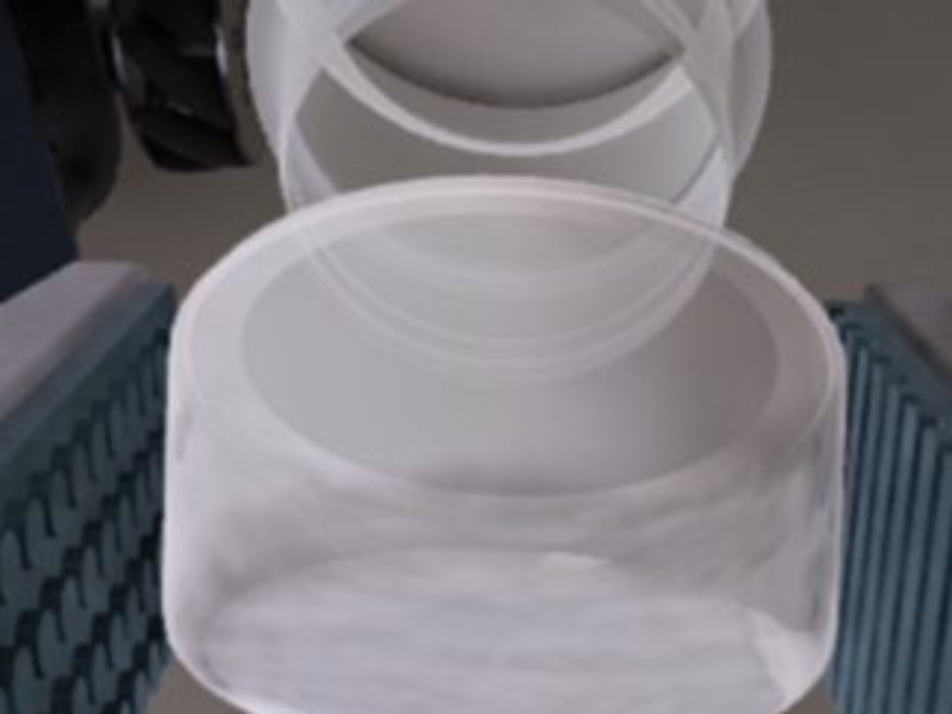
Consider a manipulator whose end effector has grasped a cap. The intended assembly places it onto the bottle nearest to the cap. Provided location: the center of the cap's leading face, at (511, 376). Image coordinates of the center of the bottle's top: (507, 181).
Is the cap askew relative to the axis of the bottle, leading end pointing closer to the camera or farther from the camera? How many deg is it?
closer, 23.4°
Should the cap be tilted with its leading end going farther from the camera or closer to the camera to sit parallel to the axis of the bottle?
farther
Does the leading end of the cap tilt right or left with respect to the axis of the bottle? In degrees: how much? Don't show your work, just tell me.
right, 1.1°
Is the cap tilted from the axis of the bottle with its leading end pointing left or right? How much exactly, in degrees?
right, 1.1°
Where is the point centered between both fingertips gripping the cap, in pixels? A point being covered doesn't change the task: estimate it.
(506, 454)
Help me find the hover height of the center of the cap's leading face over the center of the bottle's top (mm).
24 mm
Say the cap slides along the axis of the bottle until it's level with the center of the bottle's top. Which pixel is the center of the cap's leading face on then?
(513, 180)
